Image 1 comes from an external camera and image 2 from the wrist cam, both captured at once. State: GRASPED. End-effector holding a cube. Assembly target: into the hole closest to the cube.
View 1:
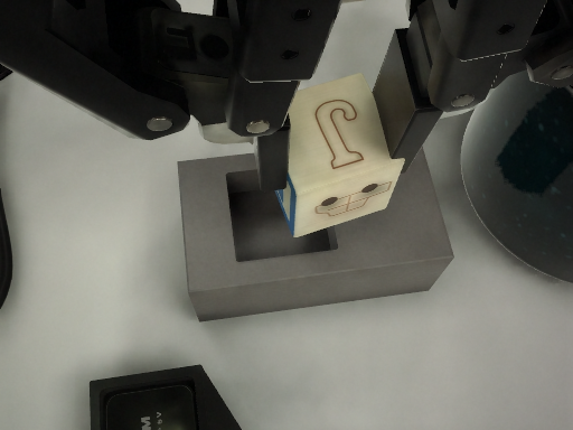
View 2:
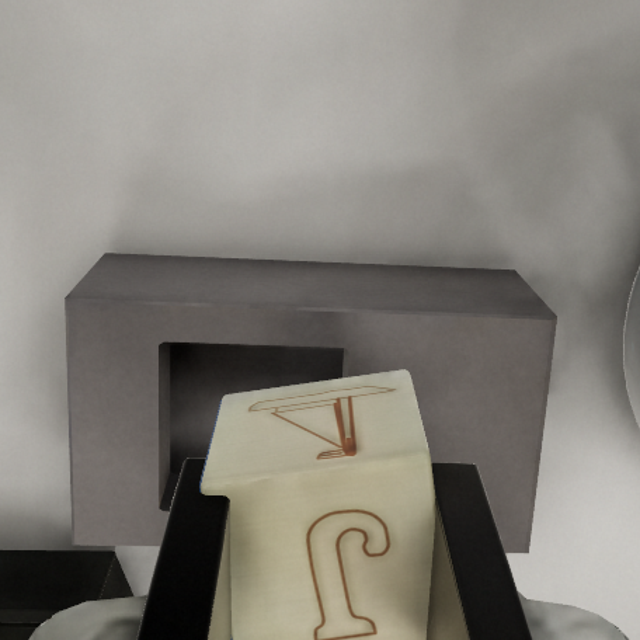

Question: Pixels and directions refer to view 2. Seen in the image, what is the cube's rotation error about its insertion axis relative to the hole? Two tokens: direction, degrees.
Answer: anticlockwise 11.0
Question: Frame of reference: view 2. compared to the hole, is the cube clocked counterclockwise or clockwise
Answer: counterclockwise
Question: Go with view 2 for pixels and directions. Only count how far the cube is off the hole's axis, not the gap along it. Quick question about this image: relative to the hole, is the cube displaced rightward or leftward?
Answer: It's displaced rightward.
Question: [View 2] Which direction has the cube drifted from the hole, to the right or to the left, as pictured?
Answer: It has drifted to the right.
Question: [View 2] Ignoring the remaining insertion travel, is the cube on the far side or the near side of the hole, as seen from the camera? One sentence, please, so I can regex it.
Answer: It is on the near side.
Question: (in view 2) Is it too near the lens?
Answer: Yes
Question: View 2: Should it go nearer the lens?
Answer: No
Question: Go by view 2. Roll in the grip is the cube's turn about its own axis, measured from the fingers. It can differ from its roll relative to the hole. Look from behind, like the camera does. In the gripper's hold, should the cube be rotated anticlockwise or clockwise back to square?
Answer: It should be rotated clockwise by 10.4 degrees.
